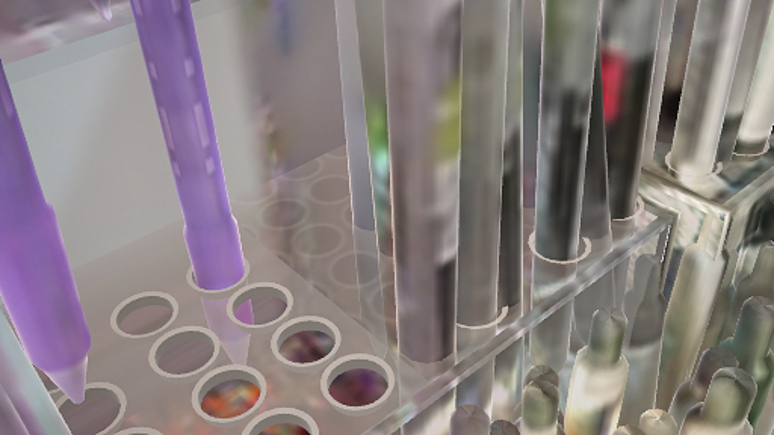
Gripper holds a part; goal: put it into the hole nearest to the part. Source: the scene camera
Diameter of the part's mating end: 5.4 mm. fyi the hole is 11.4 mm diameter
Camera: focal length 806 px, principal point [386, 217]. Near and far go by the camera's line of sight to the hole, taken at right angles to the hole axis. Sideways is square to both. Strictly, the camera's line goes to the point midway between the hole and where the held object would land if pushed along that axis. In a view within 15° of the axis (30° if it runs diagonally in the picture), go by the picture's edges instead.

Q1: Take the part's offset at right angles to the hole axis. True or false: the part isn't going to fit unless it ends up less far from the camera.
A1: True
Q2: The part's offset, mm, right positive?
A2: -1 mm
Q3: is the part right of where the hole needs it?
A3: no
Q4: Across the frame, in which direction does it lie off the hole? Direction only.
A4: left
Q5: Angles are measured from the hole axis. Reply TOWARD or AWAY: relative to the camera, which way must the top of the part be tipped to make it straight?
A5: AWAY
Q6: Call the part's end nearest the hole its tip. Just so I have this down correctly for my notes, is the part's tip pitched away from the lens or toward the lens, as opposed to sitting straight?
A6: Away
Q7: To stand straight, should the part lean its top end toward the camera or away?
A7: away
